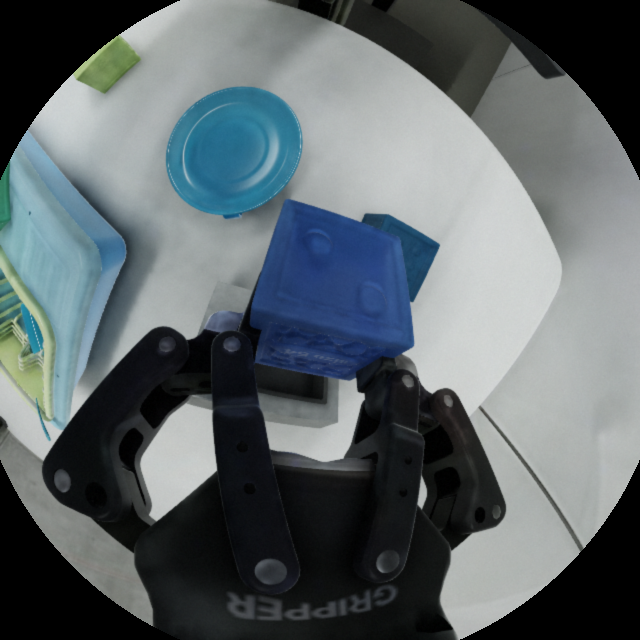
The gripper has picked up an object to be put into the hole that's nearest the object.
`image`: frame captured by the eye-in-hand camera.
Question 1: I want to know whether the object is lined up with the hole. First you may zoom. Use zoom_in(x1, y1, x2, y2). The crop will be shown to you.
zoom_in(170, 210, 400, 440)
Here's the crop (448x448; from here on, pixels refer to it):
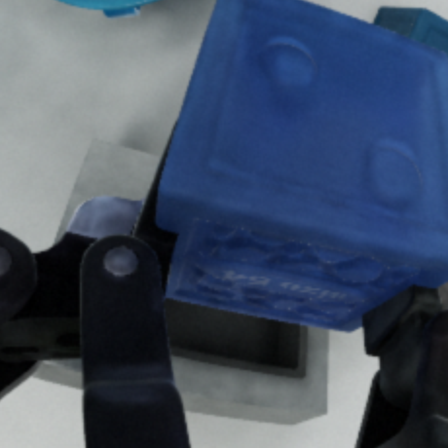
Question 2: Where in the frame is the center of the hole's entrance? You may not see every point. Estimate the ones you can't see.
[228, 280]
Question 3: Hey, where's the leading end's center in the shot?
[265, 222]
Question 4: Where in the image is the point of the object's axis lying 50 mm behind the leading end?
[336, 109]
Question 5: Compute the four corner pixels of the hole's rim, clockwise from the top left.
[166, 195], [303, 231], [298, 370], [135, 339]
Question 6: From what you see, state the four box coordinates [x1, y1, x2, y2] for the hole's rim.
[135, 195, 303, 370]
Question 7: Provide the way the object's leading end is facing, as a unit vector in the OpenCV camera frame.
[-0.31, 0.43, 0.85]
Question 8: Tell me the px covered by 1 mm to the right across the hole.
2.8
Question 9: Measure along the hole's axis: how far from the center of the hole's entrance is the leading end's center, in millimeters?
40.4 mm
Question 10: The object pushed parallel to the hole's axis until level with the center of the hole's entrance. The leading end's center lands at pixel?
[225, 280]
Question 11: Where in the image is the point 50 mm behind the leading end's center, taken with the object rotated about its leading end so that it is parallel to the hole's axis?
[354, 95]
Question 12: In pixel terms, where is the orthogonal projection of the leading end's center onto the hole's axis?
[269, 222]
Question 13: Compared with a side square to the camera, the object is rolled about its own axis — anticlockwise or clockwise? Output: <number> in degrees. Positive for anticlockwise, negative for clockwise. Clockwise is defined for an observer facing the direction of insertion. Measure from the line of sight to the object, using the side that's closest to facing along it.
+22
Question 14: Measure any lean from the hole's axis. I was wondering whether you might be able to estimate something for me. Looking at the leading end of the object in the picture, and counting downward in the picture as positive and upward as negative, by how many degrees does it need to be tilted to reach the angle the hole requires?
+6°
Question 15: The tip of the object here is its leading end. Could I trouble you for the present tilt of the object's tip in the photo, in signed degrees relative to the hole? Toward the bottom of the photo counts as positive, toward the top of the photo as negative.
-6°
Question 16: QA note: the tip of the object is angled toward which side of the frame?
Right
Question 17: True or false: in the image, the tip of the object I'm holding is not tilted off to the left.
True
